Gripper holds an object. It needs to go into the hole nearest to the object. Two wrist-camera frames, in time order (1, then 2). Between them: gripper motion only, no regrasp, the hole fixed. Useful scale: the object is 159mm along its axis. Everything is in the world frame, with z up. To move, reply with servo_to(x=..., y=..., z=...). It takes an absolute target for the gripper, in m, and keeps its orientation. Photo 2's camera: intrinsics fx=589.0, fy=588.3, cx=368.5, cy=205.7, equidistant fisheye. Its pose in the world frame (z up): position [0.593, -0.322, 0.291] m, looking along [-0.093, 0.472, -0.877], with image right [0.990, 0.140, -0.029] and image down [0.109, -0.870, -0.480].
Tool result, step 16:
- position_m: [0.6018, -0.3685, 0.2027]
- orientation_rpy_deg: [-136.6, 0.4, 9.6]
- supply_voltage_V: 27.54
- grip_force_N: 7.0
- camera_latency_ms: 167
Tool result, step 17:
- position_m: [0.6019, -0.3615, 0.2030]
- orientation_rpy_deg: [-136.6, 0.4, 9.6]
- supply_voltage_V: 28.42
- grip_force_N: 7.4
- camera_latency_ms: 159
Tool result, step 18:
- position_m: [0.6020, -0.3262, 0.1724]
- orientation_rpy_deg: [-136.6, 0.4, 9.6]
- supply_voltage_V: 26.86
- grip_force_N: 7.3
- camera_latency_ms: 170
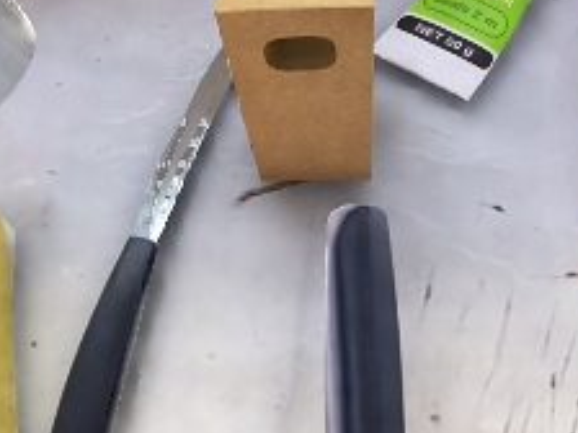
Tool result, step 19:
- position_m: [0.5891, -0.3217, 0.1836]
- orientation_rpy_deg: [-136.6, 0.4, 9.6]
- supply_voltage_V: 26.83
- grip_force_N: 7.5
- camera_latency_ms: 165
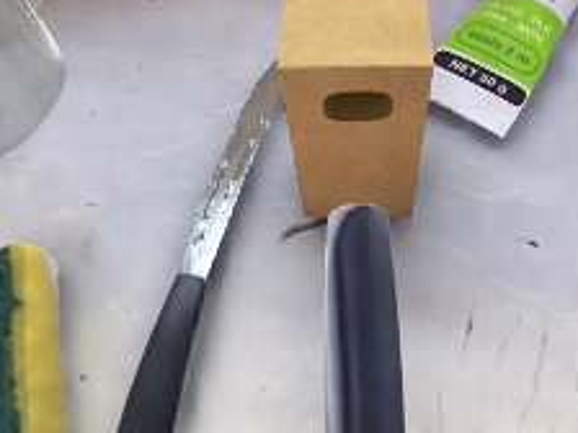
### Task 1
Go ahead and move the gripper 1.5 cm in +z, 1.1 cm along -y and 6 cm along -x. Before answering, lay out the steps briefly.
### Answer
Now at [0.5891, -0.3217, 0.1836]
Move by [-0.0600, -0.0110, 0.0150]
x: 0.5891 - 0.0600 = 0.5291
y: -0.3217 - 0.0110 = -0.3327
z: 0.1836 + 0.0150 = 0.1986
So: servo_to(x=0.5291, y=-0.3327, z=0.1986)
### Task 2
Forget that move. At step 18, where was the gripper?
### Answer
[0.6020, -0.3262, 0.1724]
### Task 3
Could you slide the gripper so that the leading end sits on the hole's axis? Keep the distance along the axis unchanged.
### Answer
servo_to(x=0.5894, y=-0.3216, z=0.1855)
